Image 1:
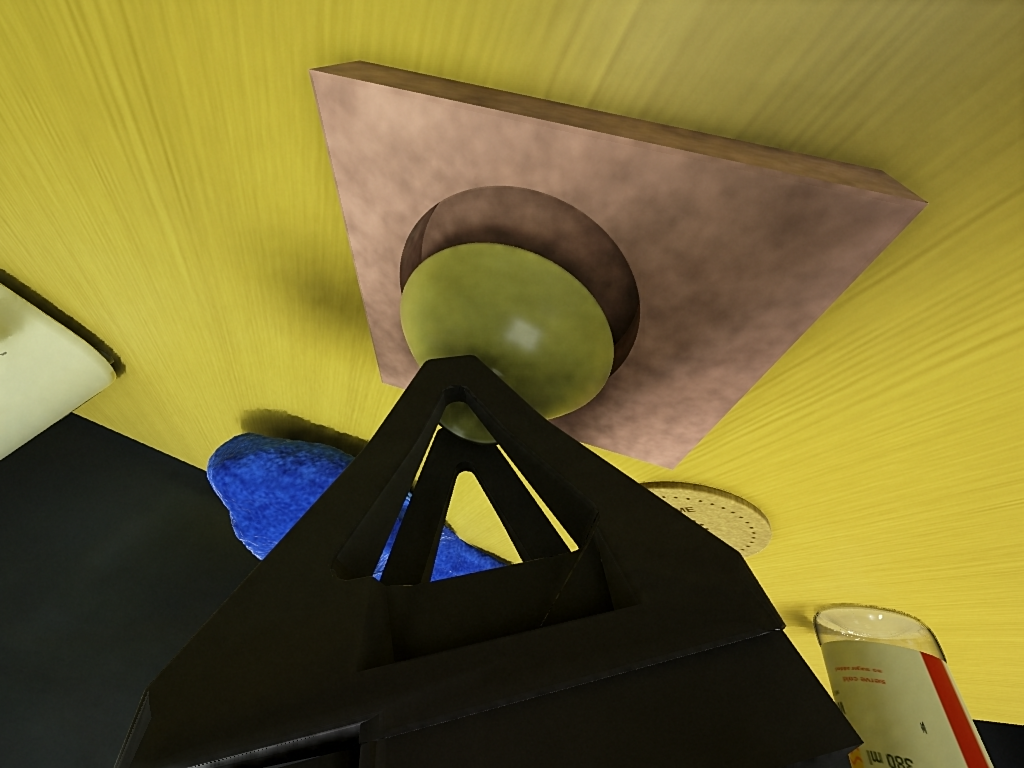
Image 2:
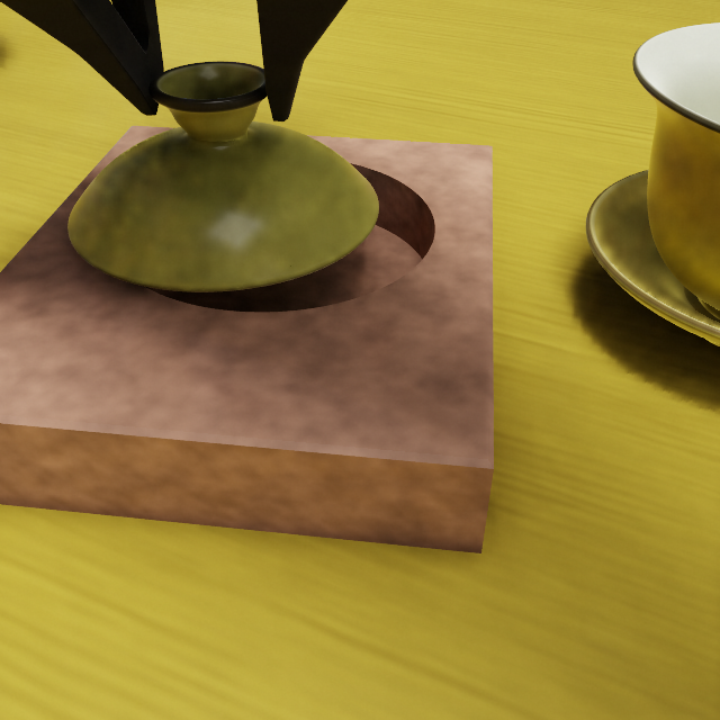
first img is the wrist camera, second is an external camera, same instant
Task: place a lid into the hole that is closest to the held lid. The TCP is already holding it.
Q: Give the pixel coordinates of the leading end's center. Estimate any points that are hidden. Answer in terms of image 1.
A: (502, 346)
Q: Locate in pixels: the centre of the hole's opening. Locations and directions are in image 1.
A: (512, 317)
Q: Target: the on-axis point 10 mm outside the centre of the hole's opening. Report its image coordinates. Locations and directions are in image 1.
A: (503, 336)
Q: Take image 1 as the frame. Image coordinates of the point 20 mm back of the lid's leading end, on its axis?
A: (484, 386)
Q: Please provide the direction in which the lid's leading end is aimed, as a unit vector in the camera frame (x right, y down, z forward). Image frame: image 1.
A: [0.27, -0.71, 0.65]
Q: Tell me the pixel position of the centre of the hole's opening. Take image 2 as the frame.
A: (274, 222)
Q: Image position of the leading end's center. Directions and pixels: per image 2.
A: (226, 211)
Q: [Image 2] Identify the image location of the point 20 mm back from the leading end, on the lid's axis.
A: (217, 135)
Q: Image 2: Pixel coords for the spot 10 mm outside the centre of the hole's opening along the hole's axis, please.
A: (272, 185)
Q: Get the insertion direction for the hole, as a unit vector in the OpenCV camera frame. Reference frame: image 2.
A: [-0.01, 0.79, 0.61]
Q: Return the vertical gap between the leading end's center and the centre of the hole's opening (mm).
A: 1.1
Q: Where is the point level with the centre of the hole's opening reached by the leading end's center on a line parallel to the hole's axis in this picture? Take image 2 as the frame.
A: (227, 215)
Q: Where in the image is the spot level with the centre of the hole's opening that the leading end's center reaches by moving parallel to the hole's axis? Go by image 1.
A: (503, 344)
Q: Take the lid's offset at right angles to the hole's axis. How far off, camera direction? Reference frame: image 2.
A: 4.9 mm too far from the camera.
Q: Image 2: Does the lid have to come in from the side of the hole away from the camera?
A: Yes
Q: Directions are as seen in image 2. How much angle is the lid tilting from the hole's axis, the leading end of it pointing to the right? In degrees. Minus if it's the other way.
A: 1
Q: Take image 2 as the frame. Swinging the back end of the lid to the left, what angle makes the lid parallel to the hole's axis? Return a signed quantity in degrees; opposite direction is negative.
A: -1
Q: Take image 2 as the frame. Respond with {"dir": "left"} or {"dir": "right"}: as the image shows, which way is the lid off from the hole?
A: {"dir": "left"}
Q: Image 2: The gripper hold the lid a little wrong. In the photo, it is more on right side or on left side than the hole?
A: Left side
